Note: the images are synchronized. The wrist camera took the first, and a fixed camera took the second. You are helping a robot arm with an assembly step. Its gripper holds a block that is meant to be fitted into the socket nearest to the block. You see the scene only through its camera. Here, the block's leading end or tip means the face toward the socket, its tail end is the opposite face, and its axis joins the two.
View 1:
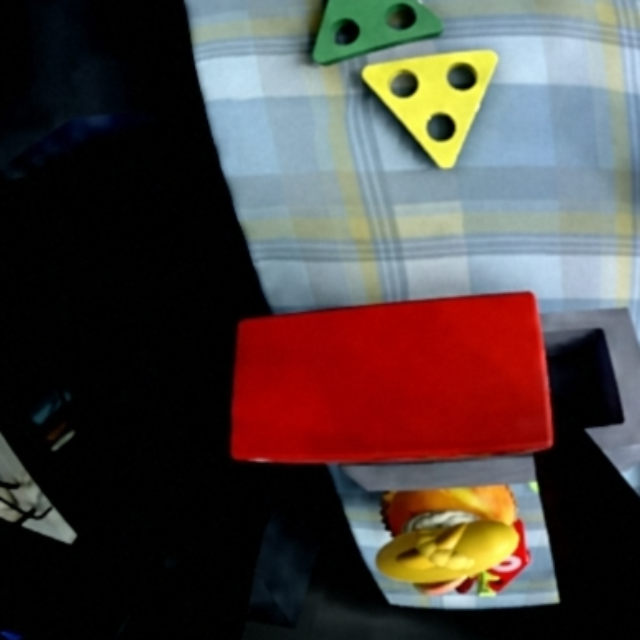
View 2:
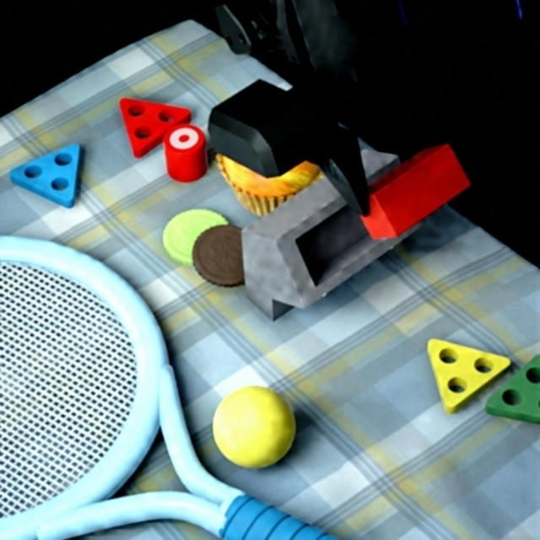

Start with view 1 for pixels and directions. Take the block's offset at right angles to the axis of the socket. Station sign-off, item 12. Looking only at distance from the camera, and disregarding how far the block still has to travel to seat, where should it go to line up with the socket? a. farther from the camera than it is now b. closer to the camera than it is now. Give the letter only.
a

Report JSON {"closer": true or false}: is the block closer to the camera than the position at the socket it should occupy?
{"closer": true}

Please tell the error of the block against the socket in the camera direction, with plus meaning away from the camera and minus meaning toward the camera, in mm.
-14.0 mm

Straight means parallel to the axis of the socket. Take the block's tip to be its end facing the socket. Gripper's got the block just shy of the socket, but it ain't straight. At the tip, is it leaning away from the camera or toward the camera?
Away

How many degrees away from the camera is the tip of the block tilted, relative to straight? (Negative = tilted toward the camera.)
14°

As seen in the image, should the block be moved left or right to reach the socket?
Right
